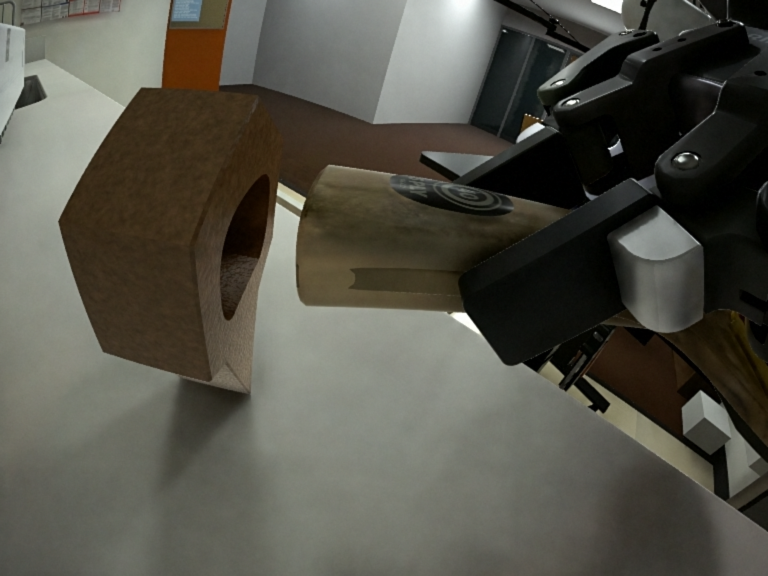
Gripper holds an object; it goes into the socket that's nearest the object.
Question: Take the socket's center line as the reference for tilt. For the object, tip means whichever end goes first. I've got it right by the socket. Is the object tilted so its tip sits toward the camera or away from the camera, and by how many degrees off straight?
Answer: Tip away from the camera, 7°
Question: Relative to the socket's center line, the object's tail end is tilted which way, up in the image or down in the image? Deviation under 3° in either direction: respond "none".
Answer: up
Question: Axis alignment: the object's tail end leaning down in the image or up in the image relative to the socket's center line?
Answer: up
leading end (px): (311, 227)
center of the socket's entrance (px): (248, 240)
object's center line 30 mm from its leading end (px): (448, 245)
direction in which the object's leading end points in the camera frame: [-0.99, -0.12, -0.04]
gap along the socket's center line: 13.5 mm
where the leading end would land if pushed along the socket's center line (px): (251, 216)
